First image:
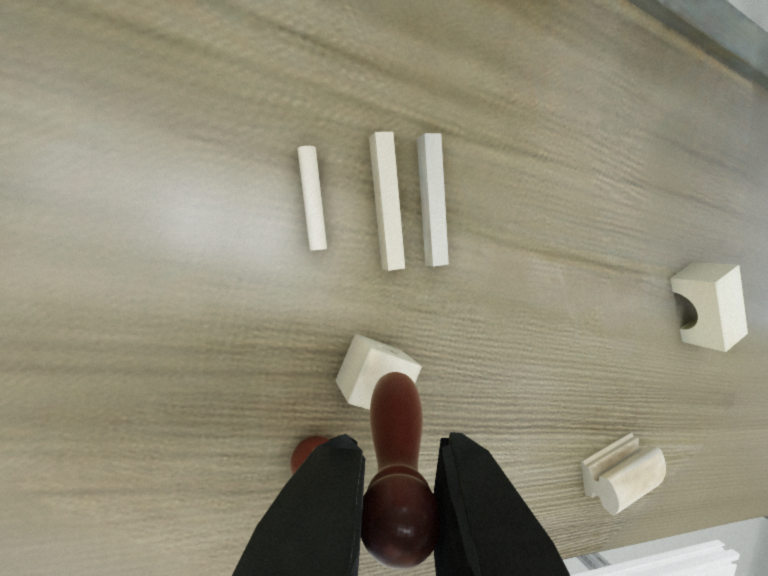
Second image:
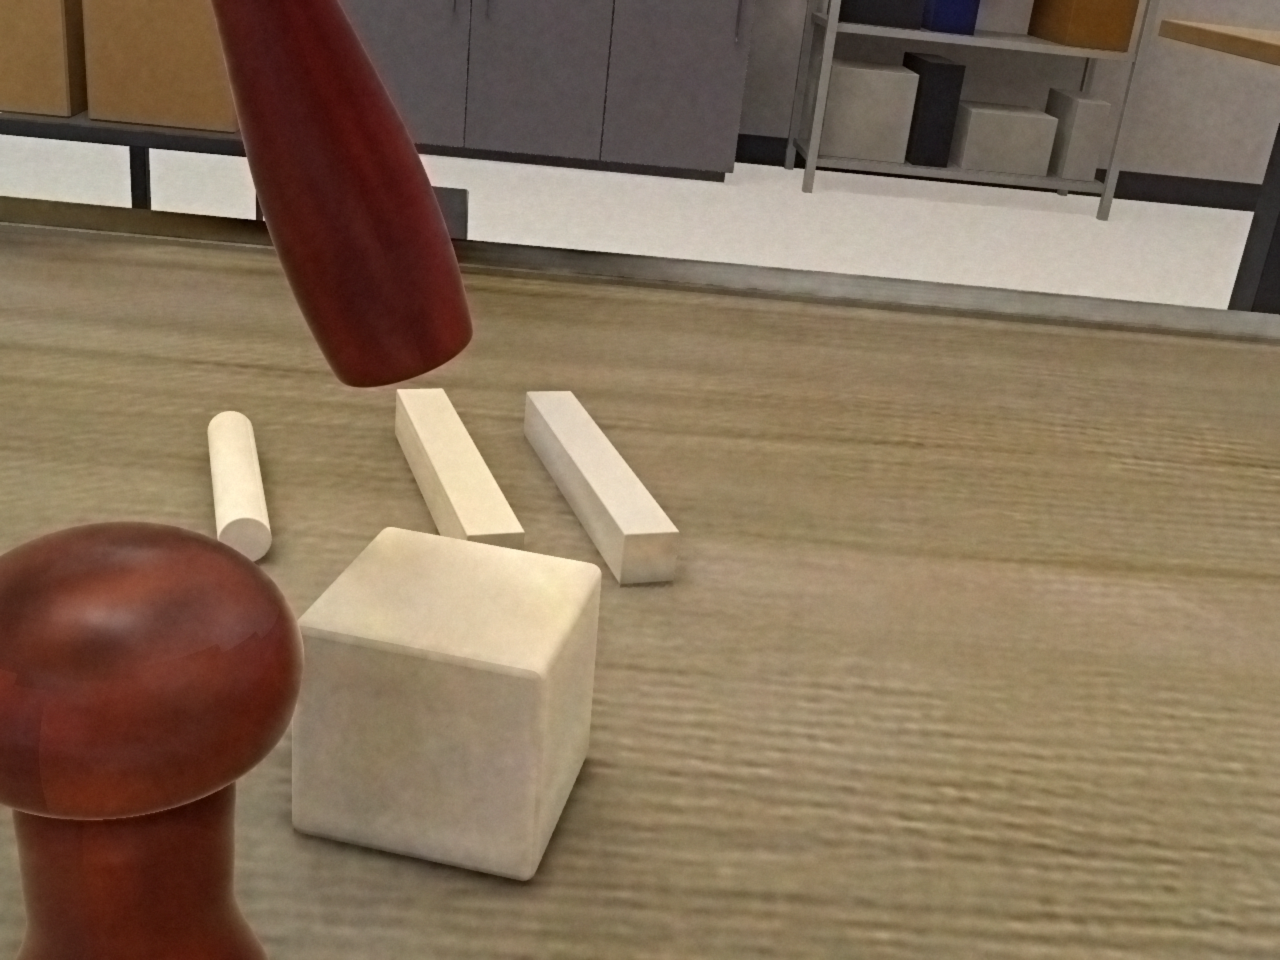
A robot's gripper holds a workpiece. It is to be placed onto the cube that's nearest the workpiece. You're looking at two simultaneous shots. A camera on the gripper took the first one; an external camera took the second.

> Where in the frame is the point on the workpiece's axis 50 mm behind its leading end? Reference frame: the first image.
[398, 475]
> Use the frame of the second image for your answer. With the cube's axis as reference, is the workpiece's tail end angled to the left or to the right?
left
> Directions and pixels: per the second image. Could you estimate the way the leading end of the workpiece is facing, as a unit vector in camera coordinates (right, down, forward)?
[0.26, 0.85, 0.46]
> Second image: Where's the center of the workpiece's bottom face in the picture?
[406, 356]
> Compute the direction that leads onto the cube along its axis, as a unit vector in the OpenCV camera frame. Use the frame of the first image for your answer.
[-0.35, -0.13, 0.93]
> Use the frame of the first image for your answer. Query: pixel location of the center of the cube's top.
[386, 384]
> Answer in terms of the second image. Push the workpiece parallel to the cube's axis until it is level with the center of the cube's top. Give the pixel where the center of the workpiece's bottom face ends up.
[399, 556]
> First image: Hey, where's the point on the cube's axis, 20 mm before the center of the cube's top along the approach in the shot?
[403, 402]
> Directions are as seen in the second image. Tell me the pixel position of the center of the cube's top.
[457, 589]
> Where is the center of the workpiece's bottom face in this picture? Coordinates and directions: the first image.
[395, 391]
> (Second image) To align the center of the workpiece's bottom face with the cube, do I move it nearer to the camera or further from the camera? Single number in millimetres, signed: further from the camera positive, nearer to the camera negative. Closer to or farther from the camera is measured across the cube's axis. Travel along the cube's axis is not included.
-8.3
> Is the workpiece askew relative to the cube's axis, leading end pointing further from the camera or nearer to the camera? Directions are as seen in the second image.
further
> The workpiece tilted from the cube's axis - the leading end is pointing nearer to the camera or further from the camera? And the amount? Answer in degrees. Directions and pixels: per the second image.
further, 3 deg
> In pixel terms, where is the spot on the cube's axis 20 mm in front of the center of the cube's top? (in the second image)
[465, 435]
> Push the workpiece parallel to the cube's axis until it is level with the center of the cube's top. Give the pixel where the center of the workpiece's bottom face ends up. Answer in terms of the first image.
[374, 368]
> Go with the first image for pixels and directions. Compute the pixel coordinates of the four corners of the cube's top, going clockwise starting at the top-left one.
[371, 348], [423, 366], [401, 419], [347, 404]
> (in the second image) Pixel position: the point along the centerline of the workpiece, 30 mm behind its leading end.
[312, 106]
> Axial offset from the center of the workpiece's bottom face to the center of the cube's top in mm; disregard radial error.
26.2 mm
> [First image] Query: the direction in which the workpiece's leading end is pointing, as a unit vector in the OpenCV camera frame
[0.02, -0.14, 0.99]
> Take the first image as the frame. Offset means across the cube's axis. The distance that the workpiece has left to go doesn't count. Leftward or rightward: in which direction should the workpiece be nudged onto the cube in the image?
Rightward
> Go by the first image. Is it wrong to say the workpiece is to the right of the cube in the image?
Yes
